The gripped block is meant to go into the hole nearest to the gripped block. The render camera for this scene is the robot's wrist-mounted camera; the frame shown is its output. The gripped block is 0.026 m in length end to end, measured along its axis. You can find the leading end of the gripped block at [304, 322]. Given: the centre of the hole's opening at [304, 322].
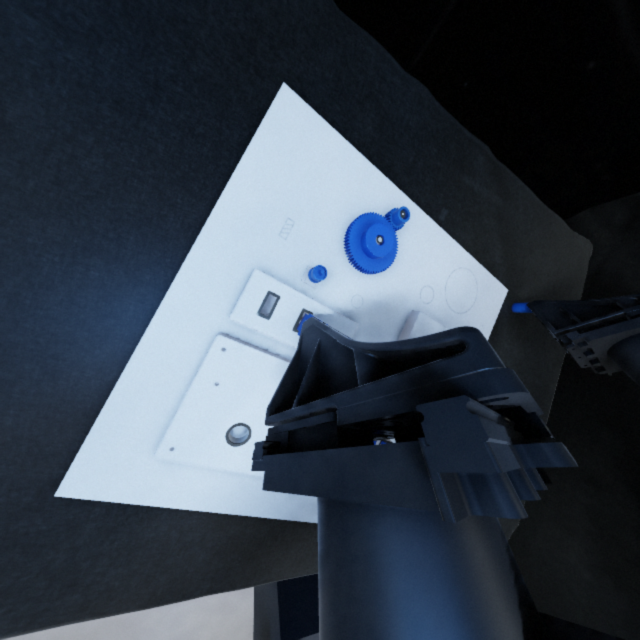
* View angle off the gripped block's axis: 29.6°
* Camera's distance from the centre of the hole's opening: 18.0 cm
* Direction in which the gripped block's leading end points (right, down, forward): [-0.45, -0.31, 0.84]
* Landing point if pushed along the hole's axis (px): [302, 322]
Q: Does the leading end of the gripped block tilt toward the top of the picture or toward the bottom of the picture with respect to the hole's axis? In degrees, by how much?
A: Unclear from this view: somewhere between 48.0° up and 6.0° down. I'd look again from closer, or from another side.
